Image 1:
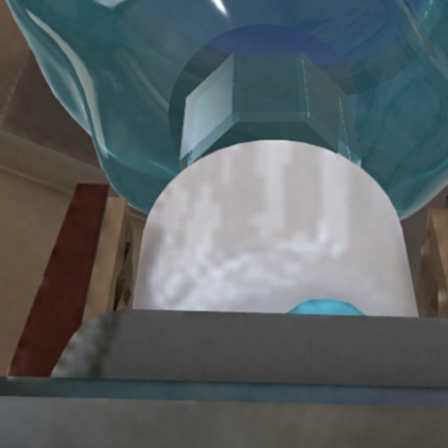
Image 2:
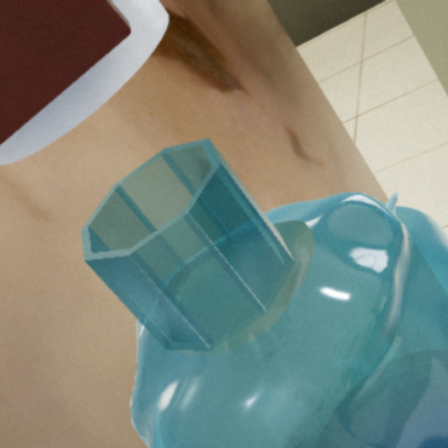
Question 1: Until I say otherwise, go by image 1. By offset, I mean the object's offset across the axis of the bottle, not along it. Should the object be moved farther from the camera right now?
Yes
